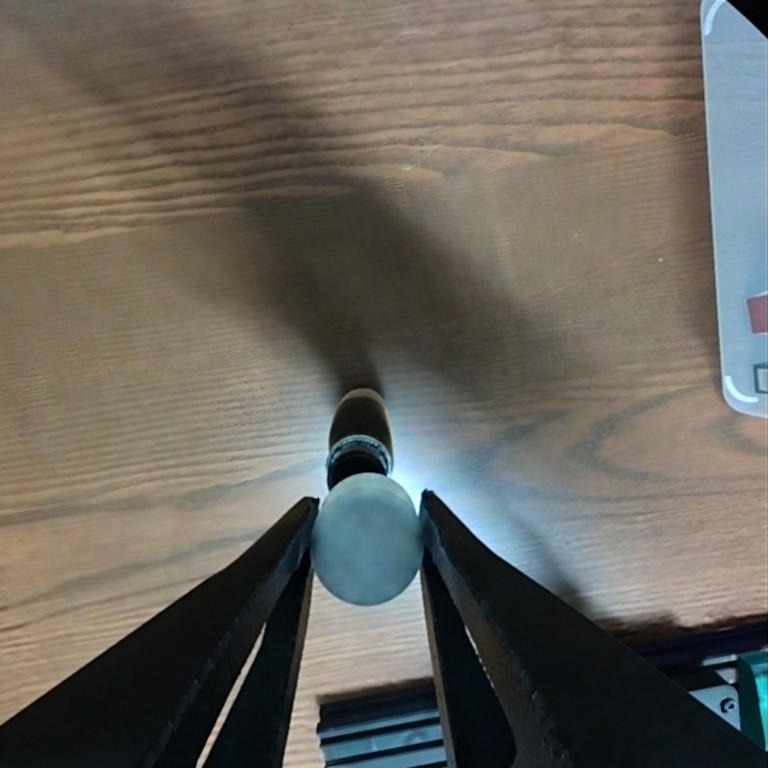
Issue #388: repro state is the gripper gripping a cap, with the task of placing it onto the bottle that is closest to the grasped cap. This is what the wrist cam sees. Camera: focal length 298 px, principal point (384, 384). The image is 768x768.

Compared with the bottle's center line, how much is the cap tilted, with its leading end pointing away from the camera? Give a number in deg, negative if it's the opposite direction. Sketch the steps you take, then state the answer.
Leading end at (368, 523)
10 mm back along its center line: (367, 537)
If it were straight, that would be at (367, 544)
The difference has a component of 6.6 px closer to the camera
At about 3.56 px/mm, that's 6.6 / 3.56 = 1.9 mm
Its tail end leans asin(1.9 / 10) = 11° that way, so its leading end points farther from the camera
=> 11
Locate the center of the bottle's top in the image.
(356, 480)
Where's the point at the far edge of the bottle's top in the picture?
(353, 509)
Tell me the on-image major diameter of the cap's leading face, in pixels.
103 px
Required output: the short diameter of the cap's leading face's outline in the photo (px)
98 px
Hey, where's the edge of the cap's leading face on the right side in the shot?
(417, 527)
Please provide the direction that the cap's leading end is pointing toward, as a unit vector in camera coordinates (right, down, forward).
[-0.04, 0.09, 1.00]
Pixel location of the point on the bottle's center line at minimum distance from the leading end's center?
(350, 522)
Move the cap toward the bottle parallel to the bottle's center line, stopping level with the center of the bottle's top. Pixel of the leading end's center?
(370, 481)
